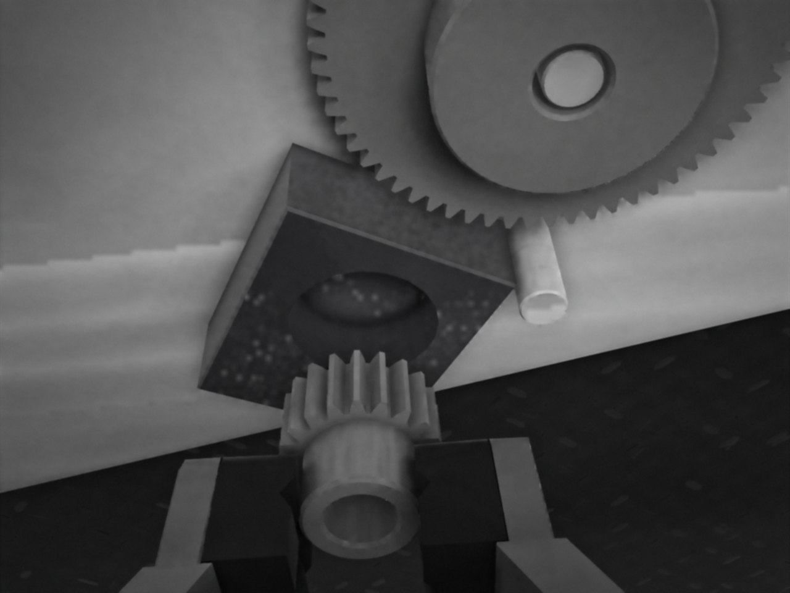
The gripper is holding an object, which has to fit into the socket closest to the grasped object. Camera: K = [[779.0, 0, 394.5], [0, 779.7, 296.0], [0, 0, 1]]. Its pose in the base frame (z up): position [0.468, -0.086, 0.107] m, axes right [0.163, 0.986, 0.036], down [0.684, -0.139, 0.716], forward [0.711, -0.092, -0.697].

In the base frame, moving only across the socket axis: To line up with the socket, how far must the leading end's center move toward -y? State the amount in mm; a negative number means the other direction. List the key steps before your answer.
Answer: Move to the right ≈ 0.6 mm, along [0.19, 0.98, 0.00]
Move away from the viewer ≈ -0.1 mm, along [0.98, -0.19, 0.00]
y: 0.6 × 0.98 + -0.1 × -0.19 = 0.6 mm
=> -0.6
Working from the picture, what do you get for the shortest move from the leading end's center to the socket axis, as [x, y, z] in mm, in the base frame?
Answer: [0.0, 0.6, 0.0]
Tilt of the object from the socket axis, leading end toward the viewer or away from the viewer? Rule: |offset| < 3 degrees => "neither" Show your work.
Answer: If it were straight, the object would be seen about 54° from end-on
It's seen about 43° from end-on
Its back end leans 54 - 43 = 11° toward the viewer, so its leading end points away from the viewer
=> Away
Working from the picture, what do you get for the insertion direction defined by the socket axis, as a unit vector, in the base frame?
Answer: [0.00, 0.00, -1.00]
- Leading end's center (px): (360, 410)
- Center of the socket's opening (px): (363, 325)
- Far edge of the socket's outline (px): (364, 372)
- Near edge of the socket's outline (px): (363, 271)
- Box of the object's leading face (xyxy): [283, 349, 437, 463]
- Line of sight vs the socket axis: 48 degrees
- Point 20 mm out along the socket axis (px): (364, 428)
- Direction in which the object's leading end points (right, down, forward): [-0.04, -0.57, 0.82]
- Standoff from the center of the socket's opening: 16.7 mm
